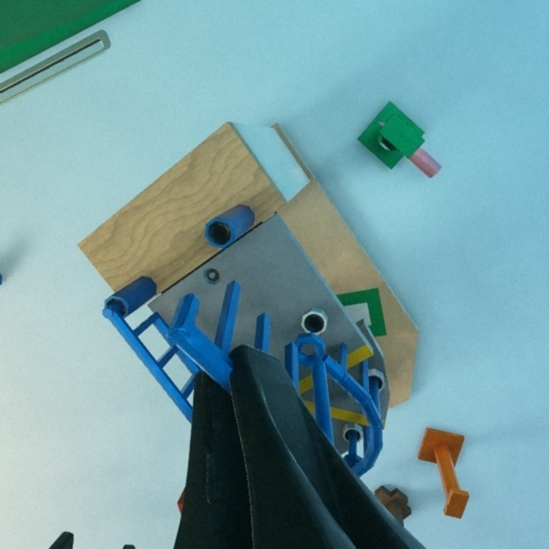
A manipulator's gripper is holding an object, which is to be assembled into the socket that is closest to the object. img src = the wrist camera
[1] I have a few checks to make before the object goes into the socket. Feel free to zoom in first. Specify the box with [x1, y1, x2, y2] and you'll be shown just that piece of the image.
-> [240, 280, 380, 420]
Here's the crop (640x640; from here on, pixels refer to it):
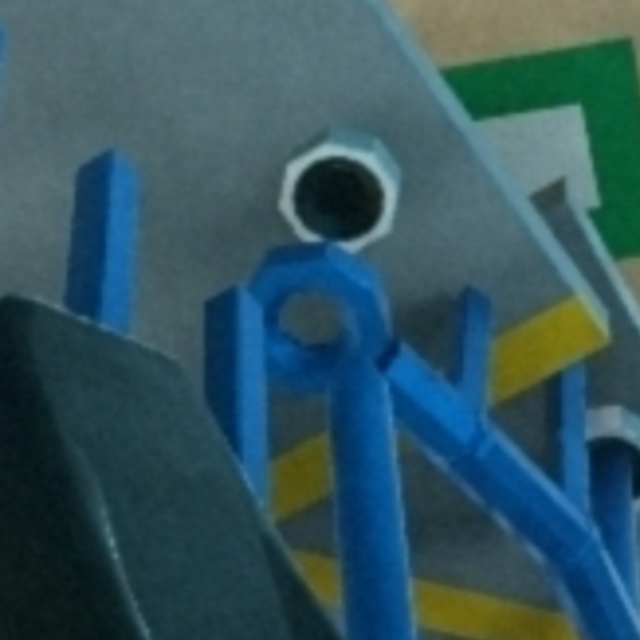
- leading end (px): (354, 362)
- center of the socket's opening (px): (309, 328)
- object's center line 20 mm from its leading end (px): (368, 512)
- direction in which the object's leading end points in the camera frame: [0.02, -0.50, 0.87]
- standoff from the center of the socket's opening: 19.4 mm
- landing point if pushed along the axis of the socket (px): (369, 277)

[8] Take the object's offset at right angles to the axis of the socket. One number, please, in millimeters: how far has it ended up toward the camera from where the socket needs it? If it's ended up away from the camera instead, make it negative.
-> +7.4 mm

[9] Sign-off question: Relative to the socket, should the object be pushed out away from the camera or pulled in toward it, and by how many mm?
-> Out away from the camera, 7.4 mm

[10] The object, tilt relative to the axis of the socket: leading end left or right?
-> left

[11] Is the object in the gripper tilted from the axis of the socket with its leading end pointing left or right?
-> left

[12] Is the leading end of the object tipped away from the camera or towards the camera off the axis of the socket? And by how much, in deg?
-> 12° towards

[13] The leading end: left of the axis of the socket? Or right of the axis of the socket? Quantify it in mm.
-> 5.2 mm right

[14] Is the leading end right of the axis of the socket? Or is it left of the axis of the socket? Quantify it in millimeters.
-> 5.2 mm right
